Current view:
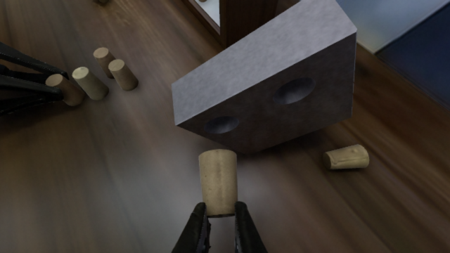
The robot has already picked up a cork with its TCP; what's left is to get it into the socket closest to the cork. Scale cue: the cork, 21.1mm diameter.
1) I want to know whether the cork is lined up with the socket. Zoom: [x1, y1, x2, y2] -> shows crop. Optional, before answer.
[150, 83, 320, 253]
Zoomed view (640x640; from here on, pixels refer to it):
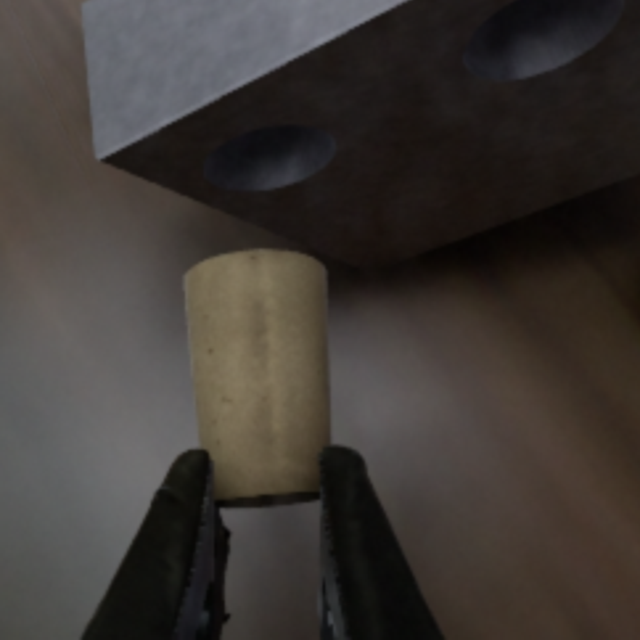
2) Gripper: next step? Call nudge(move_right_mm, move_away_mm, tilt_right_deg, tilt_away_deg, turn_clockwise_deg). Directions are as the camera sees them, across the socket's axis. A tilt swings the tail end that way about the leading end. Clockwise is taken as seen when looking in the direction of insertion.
nudge(5.8, 2.0, 7, 4, 0)
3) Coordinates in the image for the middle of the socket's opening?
[270, 160]
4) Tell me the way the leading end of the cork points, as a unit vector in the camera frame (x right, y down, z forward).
[-0.08, -0.86, 0.50]
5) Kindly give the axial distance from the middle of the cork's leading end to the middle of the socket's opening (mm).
19 mm
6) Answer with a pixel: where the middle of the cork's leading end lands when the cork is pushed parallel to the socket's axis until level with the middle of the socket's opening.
[233, 162]
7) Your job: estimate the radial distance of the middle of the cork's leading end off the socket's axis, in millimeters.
6 mm
